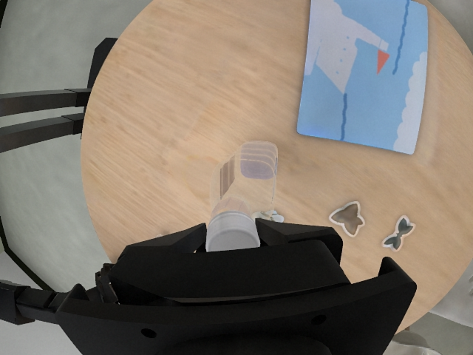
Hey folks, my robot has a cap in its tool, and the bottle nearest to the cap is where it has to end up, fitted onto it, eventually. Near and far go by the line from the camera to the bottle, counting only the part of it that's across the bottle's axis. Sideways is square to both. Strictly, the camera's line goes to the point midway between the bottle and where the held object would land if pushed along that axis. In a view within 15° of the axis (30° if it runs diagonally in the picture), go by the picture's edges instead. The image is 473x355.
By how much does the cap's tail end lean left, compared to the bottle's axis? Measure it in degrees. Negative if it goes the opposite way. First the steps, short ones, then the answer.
Leading end at (231, 229)
20 mm back along its center line: (233, 248)
If it were straight, that would be at (224, 245)
The difference has a component of 9.5 px right
At about 1.69 px/mm, that's 9.5 / 1.69 = 5.6 mm
Its tail end leans asin(5.6 / 20) = 16° that way, so its leading end points left
So: -16
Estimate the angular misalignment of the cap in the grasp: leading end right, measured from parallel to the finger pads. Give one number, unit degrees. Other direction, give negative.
0
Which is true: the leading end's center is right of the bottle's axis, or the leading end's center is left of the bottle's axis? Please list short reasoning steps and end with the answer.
Leading end at (231, 229), bottle at (227, 224)
Gap along the axis ≈ 6.0 mm
Pushed straight on, it lands at (233, 224)
Its miss has a component of 6.0 px right
Scale that way ≈ 1.45 px/mm
Offset = 6.0 / 1.45 = 4.1 mm
So: right
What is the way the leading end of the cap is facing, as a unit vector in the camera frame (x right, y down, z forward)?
[-0.07, -0.39, 0.92]
